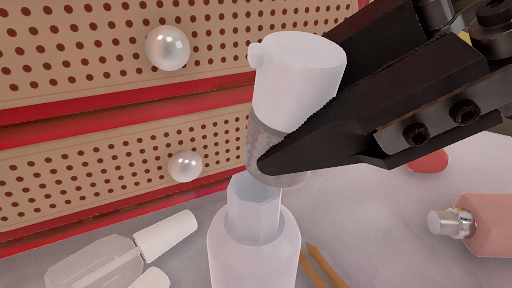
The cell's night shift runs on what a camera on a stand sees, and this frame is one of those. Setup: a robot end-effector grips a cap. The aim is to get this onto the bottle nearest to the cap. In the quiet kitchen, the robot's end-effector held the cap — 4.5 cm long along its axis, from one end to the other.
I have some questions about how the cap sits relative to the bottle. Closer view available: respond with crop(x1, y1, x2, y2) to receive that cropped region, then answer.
crop(140, 0, 400, 260)
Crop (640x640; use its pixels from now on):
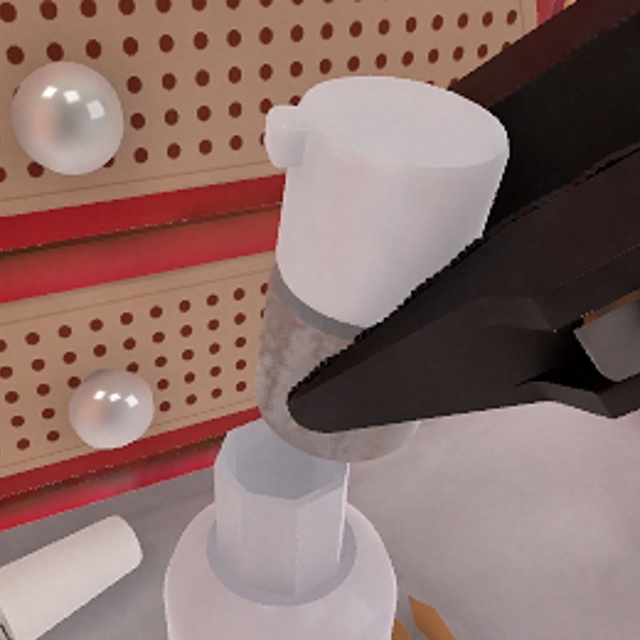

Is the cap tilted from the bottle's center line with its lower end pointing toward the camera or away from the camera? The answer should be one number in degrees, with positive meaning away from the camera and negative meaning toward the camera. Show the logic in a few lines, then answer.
If it were straight, the cap would be seen about 52° from end-on
It's seen about 46° from end-on
Its top leans 52 - 46 = 6° toward the camera, so its lower end points away from the camera
Final answer: 6

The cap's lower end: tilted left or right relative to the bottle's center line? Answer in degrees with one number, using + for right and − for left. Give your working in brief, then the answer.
Lower end at (337, 401)
30 mm back along its center line: (377, 229)
If it were straight, that would be at (350, 213)
The difference has a component of 26.7 px right
At about 8.04 px/mm, that's 26.7 / 8.04 = 3.3 mm
Its top leans asin(3.3 / 30) = 6° that way, so its lower end points left
Final answer: -6

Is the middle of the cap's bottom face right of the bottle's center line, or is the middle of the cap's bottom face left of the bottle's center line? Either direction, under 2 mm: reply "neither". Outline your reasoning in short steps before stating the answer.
Lower end at (337, 401), bottle at (283, 457)
Gap along the axis ≈ 5.2 mm
Pushed straight on, it lands at (335, 427)
Its miss has a component of 50.3 px right
Scale that way ≈ 6.68 px/mm
Offset = 50.3 / 6.68 = 7.5 mm
Final answer: right

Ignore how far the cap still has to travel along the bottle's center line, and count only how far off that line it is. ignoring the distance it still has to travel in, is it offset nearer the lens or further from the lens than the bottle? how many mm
further from the lens, 7.3 mm

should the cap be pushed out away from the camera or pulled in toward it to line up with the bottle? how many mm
pulled in toward the camera, 7.3 mm

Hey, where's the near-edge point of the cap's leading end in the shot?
(335, 465)

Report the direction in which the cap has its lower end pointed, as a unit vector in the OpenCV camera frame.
[-0.12, 0.74, 0.66]

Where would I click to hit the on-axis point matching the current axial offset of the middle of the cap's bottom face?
(283, 430)

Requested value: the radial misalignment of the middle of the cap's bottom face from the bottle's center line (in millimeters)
10.5 mm
